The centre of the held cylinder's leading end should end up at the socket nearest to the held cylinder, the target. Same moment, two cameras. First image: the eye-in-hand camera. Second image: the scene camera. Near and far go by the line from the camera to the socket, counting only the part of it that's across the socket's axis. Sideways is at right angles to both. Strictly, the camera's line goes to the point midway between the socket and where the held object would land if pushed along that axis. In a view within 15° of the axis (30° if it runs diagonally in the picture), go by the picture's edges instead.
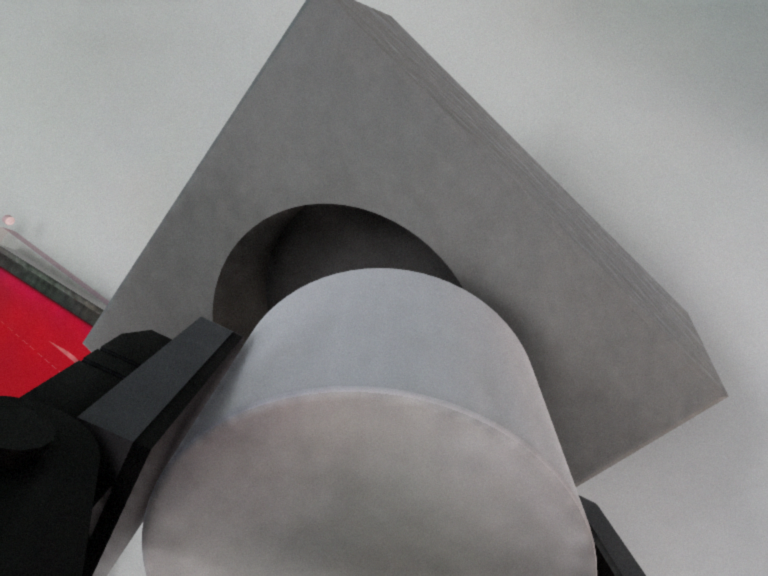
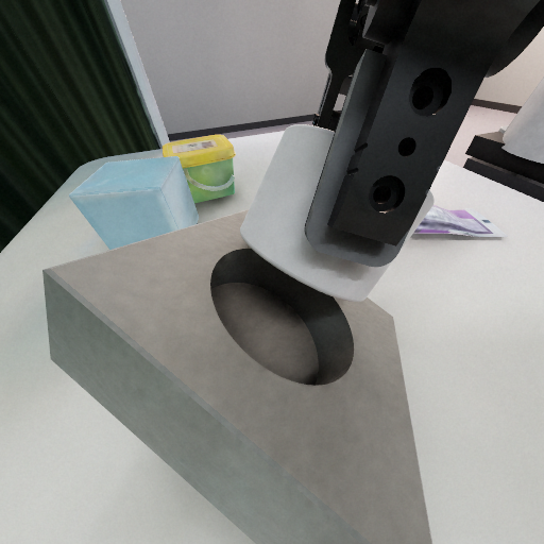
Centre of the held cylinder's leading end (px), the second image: (301, 261)
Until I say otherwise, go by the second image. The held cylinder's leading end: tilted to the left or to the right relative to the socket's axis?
Right
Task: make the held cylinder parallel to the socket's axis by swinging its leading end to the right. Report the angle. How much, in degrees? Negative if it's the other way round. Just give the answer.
-8
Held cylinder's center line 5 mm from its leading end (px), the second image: (307, 250)
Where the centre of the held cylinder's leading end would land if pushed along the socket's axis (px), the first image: (400, 380)
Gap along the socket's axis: 9.9 mm
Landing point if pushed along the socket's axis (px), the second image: (288, 278)
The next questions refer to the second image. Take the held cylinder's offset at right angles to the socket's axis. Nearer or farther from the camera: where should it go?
nearer
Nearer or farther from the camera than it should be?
farther
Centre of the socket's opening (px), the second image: (288, 301)
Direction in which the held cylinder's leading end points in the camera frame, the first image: [0.07, -0.38, 0.92]
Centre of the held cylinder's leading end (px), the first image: (384, 406)
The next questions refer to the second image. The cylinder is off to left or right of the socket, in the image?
Left
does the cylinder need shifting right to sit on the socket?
yes
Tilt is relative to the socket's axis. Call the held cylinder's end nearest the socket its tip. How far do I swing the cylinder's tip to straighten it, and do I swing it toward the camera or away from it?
13°, away from the camera
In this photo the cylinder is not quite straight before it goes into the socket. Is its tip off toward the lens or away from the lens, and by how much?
Toward the lens, 13°
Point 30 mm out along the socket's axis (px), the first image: (258, 429)
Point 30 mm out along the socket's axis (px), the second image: (342, 238)
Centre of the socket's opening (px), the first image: (337, 349)
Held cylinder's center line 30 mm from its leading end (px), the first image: (369, 538)
